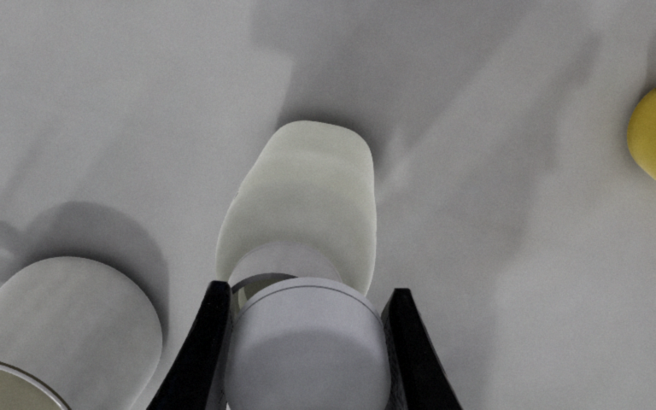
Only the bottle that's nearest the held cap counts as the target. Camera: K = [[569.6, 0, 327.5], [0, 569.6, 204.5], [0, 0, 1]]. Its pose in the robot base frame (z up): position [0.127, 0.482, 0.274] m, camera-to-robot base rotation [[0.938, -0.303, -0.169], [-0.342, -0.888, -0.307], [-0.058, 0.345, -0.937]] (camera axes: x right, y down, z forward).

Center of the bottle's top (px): [277, 329]
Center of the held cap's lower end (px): [308, 341]
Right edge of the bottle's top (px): [339, 342]
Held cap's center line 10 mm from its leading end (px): [308, 369]
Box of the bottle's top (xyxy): [214, 272, 340, 382]
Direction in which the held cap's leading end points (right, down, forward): [-0.03, -0.44, 0.90]
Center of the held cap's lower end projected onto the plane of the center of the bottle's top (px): [309, 331]
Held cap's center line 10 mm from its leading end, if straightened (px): [304, 365]
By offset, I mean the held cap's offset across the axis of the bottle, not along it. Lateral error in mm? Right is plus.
8 mm
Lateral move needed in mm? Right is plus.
-8 mm
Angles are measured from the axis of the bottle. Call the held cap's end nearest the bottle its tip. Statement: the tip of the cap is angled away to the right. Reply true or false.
false
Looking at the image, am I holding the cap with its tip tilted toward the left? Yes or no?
Yes
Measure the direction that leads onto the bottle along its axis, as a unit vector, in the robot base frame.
[0.00, 0.00, -1.00]
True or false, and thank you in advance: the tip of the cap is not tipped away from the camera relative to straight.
True
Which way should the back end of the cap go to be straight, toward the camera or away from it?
Toward the camera, by 5°.
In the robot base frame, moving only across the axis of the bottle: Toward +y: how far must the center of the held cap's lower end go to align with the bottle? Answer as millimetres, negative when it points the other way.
+3
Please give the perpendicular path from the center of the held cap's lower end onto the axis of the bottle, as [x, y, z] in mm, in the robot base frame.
[-8.0, 3.2, 0.0]
